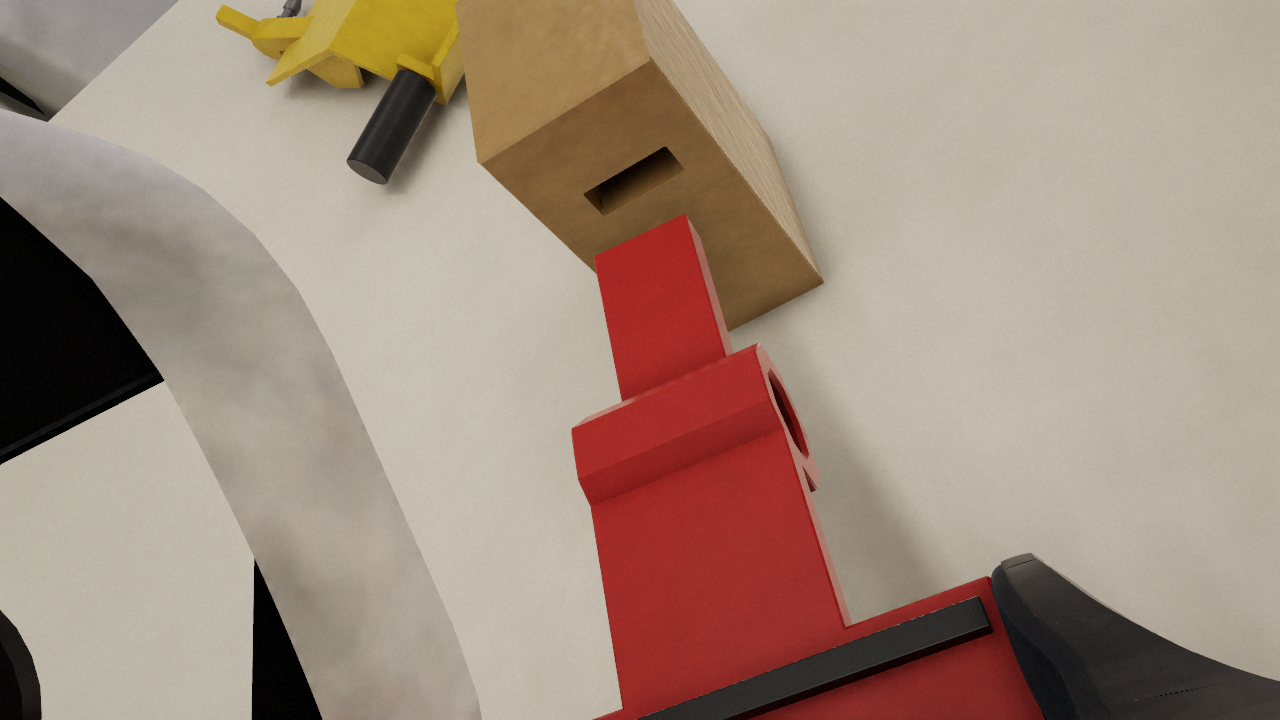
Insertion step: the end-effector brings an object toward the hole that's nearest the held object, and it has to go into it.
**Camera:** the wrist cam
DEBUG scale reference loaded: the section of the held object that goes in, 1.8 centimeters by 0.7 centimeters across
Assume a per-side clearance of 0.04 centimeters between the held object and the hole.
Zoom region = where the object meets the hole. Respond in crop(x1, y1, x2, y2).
crop(270, 0, 960, 690)
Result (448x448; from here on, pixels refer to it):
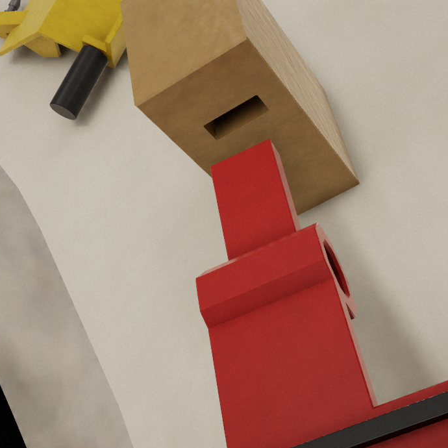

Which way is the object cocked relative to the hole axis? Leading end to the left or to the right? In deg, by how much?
right, 1°

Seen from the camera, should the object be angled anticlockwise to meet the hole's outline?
Yes

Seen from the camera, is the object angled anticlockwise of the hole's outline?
No

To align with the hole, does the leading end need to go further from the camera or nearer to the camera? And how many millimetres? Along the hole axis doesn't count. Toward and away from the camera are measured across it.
further, 7.0 mm

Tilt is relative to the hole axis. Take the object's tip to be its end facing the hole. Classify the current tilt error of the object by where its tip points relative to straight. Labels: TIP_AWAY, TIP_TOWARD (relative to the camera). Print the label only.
TIP_AWAY

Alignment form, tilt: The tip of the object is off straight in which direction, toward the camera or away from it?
The tip is off straight by 4° away from the camera.

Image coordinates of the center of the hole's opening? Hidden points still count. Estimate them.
(236, 118)

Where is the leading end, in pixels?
(244, 160)

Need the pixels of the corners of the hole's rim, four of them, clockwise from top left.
(202, 126), (256, 94), (269, 110), (216, 140)

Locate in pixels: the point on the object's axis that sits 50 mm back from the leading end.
(280, 308)

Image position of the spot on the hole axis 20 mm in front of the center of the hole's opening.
(248, 166)

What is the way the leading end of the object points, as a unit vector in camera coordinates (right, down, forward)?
[-0.16, -0.74, 0.65]

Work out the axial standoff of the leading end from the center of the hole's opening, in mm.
23.5 mm

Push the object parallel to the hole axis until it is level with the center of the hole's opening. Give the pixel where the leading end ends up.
(229, 101)
